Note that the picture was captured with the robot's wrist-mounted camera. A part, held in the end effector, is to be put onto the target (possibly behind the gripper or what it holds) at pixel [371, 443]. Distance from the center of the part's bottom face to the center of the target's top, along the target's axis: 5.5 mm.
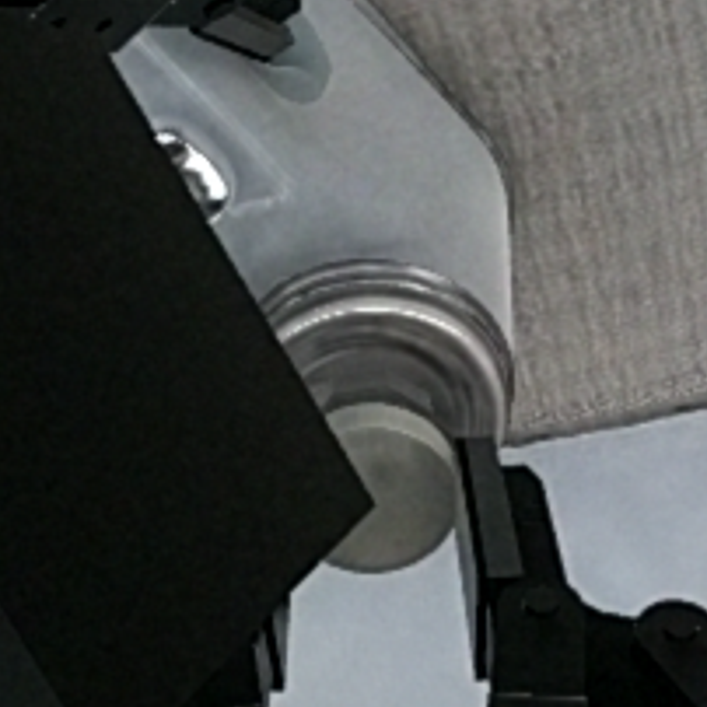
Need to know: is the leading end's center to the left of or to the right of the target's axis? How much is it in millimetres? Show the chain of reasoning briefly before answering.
Leading end at (371,479), target at (371,443)
Gap along the axis ≈ 5.5 mm
Pushed straight on, it lands at (370,460)
Its miss has a component of 1.9 px to the left
Scale that way ≈ 5.58 px/mm
Offset = 1.9 / 5.58 = 0.3 mm
Final answer: left, 0.3 mm
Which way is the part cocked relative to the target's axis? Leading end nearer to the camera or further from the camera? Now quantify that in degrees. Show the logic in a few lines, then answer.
Leading end at (371,479)
10 mm back along its center line: (371,510)
If it were straight, that would be at (373,515)
The difference has a component of 4.5 px nearer to the camera
At about 4.58 px/mm, that's 4.5 / 4.58 = 1.0 mm
Its tail end leans asin(1.0 / 10) = 6° that way, so its leading end points further from the camera
Final answer: further, 6 degrees
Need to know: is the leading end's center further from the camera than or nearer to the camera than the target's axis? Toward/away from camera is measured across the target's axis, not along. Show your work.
Leading end at (371,479), target at (371,443)
Gap along the axis ≈ 5.5 mm
Pushed straight on, it lands at (370,460)
Its miss has a component of 17.5 px further from the camera
Scale that way ≈ 4.5 px/mm
Offset = 17.5 / 4.5 = 3.9 mm
Final answer: further
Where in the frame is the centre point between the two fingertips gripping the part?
(372,507)
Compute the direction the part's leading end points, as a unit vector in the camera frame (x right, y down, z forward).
[-0.01, -0.57, 0.82]
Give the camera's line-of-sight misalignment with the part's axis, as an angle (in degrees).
32 degrees
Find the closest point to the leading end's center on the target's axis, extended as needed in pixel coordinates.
(372,461)
